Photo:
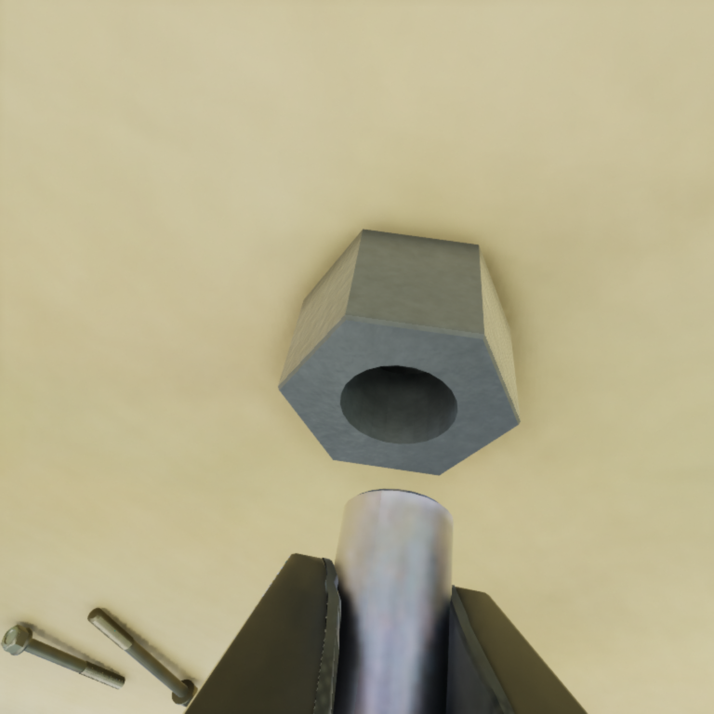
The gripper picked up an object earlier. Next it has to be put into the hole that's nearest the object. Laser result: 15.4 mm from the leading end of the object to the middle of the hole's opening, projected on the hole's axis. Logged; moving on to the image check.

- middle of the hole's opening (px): (398, 407)
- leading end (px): (398, 513)
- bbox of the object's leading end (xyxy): [344, 485, 453, 537]
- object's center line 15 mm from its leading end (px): (383, 661)
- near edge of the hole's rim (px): (401, 365)
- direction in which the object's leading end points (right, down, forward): [0.14, -0.74, 0.66]
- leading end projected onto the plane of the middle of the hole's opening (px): (406, 408)
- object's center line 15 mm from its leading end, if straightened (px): (387, 658)
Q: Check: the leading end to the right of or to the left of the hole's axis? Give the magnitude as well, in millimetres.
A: right, 1 mm
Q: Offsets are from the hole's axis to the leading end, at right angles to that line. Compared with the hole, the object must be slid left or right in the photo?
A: Left
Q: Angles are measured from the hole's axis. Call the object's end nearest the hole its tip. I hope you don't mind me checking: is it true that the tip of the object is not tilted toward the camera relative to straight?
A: No
